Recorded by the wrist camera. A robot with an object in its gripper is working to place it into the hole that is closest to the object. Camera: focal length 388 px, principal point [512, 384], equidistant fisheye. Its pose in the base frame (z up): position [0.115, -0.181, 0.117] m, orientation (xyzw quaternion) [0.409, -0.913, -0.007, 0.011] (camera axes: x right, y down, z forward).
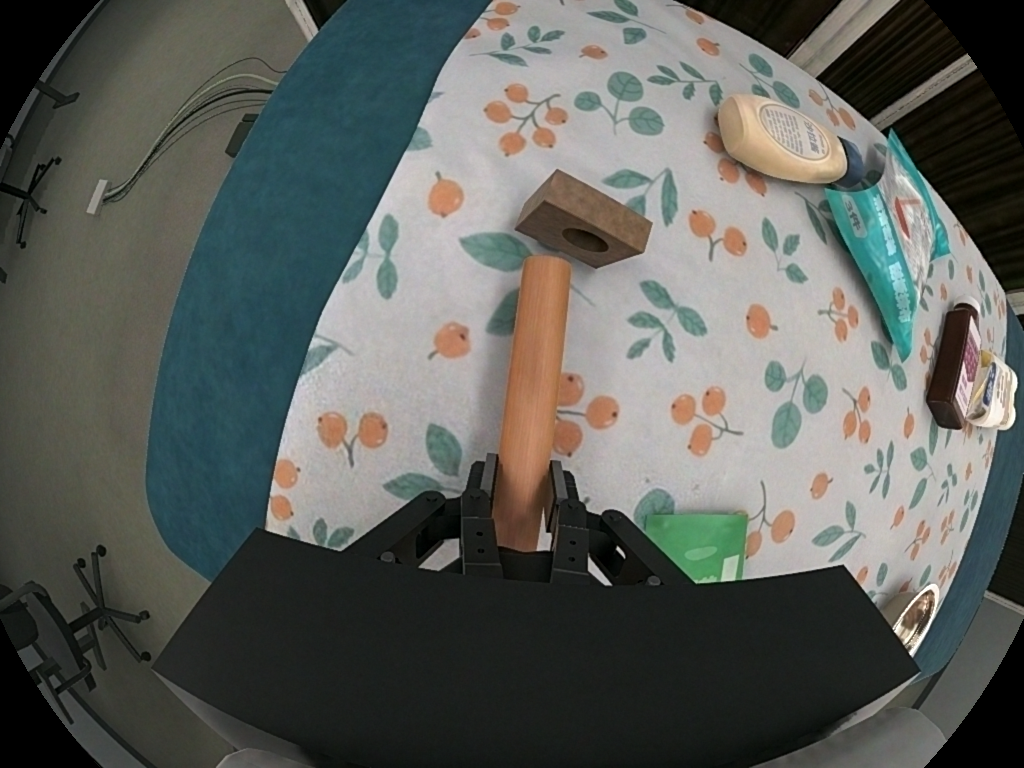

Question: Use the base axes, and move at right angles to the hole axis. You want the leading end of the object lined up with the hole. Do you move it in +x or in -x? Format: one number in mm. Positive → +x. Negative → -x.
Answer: -13.2
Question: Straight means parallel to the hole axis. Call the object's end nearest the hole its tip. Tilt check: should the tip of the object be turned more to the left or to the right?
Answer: right
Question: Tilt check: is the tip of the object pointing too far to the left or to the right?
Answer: left
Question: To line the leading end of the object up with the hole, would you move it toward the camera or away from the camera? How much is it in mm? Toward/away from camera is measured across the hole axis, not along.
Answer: 2.6 mm toward
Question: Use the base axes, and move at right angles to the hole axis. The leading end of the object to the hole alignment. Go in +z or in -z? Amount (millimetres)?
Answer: 3.2 mm +z
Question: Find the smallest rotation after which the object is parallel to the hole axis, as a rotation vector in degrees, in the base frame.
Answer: [-2, -1, -13]
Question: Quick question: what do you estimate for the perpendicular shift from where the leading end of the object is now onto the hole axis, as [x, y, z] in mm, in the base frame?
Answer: [-13.2, -7.1, 3.2]
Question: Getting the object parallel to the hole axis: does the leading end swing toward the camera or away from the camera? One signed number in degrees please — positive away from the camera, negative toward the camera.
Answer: -1.9
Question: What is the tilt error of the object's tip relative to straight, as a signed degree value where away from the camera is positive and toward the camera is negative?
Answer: +1.9°
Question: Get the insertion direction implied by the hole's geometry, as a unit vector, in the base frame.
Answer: [0.47, -0.88, 0.00]
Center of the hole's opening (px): [585, 240]
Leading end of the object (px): [547, 262]
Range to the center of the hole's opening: 21.9 cm
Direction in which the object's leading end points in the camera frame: [0.12, -0.99, 0.02]
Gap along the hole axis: 19.1 mm
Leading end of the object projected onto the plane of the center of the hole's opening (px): [558, 233]
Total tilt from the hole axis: 13.1°
